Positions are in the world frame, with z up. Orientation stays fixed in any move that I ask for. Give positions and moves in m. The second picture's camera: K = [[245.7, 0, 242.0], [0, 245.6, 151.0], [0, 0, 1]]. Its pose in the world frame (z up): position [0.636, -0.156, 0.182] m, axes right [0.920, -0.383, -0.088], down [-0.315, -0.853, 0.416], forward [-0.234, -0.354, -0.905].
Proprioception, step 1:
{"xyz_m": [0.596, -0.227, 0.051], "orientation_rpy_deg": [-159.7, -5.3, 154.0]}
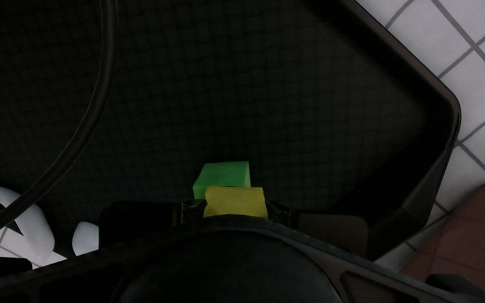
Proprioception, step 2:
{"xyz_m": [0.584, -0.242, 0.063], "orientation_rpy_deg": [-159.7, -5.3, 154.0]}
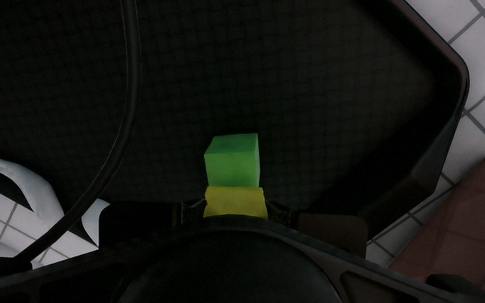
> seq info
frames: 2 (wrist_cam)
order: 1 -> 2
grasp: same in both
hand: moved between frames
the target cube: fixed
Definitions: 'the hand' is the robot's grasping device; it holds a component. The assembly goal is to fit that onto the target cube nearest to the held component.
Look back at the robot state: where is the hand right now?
[0.584, -0.242, 0.063]
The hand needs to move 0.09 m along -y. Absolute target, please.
[0.584, -0.332, 0.063]
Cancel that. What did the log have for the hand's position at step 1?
[0.596, -0.227, 0.051]
